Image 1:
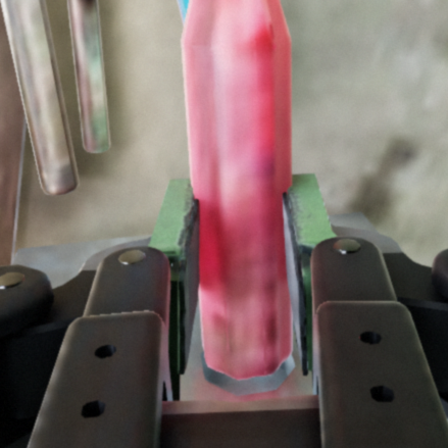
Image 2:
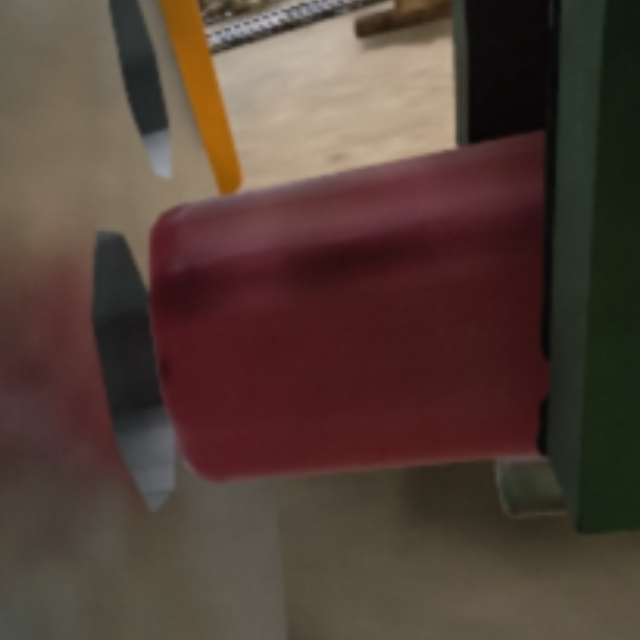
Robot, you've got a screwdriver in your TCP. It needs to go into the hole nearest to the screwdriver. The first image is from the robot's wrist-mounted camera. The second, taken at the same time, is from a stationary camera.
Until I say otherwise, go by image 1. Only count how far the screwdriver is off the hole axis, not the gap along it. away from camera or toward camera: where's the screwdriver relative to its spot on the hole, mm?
toward camera, 1.6 mm
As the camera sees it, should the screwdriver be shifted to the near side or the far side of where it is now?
the far side
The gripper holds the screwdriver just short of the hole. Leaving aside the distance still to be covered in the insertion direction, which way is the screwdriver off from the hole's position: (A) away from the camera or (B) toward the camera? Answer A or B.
B
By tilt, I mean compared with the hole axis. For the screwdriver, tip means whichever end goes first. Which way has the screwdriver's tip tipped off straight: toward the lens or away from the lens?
Toward the lens, by 4°.
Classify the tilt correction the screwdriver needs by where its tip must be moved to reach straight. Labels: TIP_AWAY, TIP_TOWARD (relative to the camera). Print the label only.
TIP_AWAY
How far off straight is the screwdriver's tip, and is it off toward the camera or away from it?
4°, toward the camera
